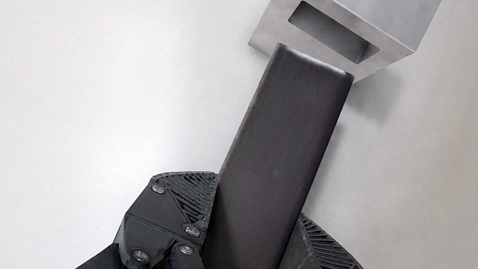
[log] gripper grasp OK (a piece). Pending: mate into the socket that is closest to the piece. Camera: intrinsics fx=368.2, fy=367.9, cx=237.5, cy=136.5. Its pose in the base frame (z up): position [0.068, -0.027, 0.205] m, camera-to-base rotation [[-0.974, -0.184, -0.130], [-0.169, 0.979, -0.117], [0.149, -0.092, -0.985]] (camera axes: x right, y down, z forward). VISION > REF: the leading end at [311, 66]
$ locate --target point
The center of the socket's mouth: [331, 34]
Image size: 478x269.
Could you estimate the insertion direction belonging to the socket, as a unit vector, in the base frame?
[-0.34, -0.94, 0.00]

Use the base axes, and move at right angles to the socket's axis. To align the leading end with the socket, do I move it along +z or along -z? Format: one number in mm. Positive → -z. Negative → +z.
-11.2

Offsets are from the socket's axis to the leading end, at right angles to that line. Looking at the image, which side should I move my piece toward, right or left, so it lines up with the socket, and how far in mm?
Right, 1.3 mm

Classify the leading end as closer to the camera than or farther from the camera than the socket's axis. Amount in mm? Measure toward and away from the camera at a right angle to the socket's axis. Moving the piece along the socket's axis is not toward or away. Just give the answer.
farther, 11.1 mm

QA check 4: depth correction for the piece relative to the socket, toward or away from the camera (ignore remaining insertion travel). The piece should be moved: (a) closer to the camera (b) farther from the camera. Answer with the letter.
a

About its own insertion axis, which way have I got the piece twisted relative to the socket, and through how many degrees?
Counterclockwise, through 7 degrees.

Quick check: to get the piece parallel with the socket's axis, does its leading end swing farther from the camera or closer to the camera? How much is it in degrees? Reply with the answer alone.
closer, 1°

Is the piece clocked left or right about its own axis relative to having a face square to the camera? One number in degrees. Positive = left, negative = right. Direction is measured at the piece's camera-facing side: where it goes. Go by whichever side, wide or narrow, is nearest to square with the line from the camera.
-5

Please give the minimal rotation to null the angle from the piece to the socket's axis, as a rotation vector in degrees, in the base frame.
[-2, 1, -5]

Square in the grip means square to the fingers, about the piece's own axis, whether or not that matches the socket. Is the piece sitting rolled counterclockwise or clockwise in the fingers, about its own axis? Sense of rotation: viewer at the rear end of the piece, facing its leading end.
counterclockwise

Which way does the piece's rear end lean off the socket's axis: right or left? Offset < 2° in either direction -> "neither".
right

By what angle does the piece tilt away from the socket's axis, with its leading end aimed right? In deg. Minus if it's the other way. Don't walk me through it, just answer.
-6

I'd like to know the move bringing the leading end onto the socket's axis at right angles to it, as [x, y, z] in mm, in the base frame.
[0.6, -0.2, 11.2]

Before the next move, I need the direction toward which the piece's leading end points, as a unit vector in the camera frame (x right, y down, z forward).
[0.40, -0.90, 0.17]

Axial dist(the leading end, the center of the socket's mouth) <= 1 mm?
no

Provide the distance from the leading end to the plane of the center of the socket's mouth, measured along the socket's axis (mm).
14.3 mm

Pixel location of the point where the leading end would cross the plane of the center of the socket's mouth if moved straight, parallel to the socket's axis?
[324, 43]

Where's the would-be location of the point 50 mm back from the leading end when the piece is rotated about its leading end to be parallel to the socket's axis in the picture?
[264, 150]

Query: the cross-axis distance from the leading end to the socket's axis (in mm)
11.2 mm
